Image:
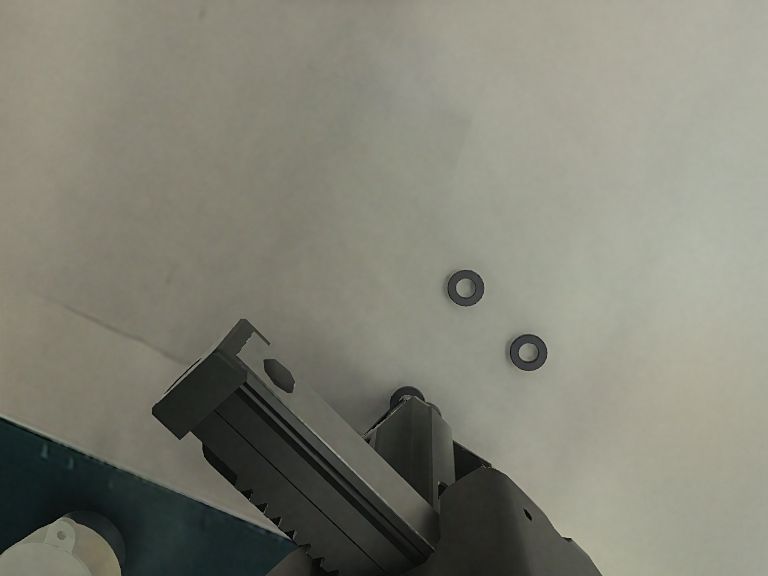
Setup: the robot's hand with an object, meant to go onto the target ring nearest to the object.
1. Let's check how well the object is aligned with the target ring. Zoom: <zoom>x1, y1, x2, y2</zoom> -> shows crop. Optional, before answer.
<zoom>380, 340, 510, 470</zoom>
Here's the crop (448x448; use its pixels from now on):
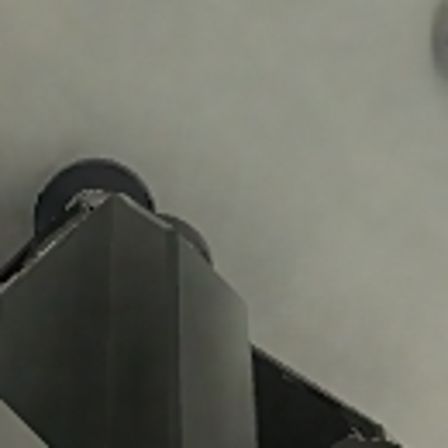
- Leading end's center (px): [151, 266]
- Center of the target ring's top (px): [94, 224]
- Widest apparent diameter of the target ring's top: 125 px
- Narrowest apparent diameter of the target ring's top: 119 px
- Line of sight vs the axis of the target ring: 15.9°
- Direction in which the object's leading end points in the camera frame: [0.07, -0.30, 0.95]
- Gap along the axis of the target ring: 1.2 mm
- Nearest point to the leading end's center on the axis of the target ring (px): [92, 228]
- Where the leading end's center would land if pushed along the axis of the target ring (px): [152, 262]
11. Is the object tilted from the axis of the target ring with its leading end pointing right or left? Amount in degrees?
6.7° left
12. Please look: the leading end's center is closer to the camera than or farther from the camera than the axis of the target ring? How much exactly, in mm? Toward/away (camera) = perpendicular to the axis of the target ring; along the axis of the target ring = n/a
1.5 mm farther
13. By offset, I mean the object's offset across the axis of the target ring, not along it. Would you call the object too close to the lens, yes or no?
No
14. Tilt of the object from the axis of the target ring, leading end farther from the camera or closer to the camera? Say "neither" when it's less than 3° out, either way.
Closer
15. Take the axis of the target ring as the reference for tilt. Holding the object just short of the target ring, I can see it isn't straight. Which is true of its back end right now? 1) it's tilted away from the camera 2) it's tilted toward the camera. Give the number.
1
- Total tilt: 13.1°
